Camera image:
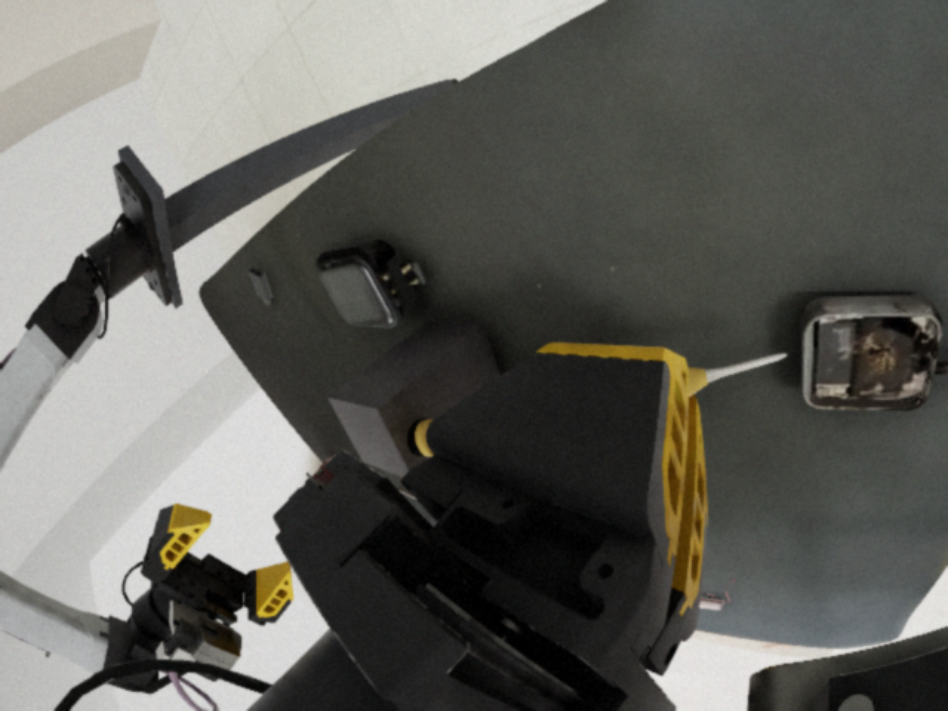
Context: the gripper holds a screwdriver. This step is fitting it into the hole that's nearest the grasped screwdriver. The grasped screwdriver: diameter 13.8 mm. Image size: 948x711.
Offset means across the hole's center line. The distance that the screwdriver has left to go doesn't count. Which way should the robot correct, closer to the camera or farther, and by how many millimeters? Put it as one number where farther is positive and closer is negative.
+2.7 mm
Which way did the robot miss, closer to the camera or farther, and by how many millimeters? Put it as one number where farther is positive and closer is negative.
-2.7 mm
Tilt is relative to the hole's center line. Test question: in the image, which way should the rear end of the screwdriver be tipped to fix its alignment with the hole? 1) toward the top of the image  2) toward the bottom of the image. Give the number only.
2
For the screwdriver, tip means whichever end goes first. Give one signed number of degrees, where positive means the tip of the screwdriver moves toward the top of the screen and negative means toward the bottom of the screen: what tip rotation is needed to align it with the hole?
19
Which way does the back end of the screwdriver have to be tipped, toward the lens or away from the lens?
Toward the lens
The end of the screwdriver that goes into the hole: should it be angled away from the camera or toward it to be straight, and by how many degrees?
Away from the camera, 4°
